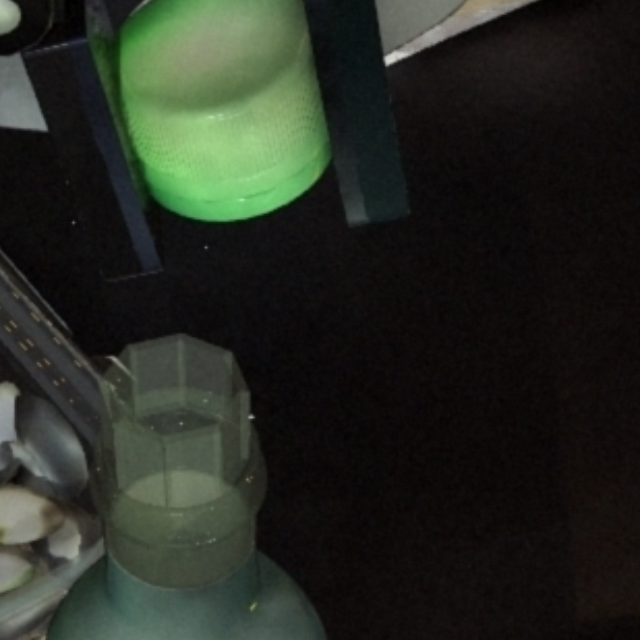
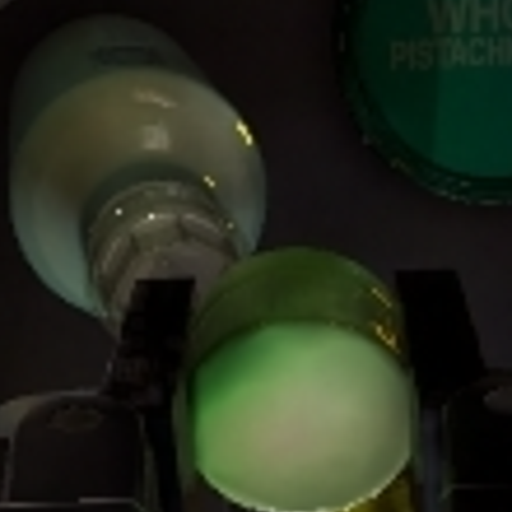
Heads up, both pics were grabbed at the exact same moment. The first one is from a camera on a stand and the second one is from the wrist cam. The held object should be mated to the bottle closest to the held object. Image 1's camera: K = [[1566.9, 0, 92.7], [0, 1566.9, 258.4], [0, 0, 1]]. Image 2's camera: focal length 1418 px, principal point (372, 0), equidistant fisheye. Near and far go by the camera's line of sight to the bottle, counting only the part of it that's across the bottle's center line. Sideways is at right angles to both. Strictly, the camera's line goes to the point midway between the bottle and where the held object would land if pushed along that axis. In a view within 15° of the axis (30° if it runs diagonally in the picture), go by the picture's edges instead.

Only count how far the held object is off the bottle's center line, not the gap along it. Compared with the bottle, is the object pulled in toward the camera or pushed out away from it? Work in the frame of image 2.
Pulled in
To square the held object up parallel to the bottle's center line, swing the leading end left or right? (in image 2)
Left
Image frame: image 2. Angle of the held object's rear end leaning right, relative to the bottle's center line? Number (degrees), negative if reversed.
-12
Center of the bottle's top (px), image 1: (173, 387)
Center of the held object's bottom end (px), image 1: (235, 146)
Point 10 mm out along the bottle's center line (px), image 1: (171, 335)
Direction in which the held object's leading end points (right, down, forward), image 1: [0.25, 0.64, 0.73]
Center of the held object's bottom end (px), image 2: (297, 347)
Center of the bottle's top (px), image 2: (182, 310)
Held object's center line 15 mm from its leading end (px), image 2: (300, 410)
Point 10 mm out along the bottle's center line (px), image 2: (191, 333)
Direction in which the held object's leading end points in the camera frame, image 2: [-0.07, -0.21, 0.97]
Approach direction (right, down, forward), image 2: [-0.25, -0.10, 0.96]
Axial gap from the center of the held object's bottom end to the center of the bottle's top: 36.3 mm
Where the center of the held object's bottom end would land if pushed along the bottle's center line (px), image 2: (245, 260)
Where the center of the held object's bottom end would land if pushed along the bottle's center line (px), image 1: (237, 350)
